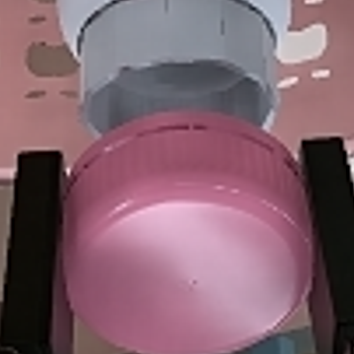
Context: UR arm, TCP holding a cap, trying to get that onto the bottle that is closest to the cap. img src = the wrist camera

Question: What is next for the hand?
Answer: Swing the cap's back end 23° further from the camera, pivoting on its leading end. Then push it straight on.
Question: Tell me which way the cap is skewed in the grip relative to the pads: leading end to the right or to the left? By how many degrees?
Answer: 0°
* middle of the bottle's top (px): (180, 114)
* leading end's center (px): (185, 209)
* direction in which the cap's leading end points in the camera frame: [-0.09, -0.65, 0.75]
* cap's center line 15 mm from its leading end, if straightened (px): (189, 296)
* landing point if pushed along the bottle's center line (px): (181, 113)
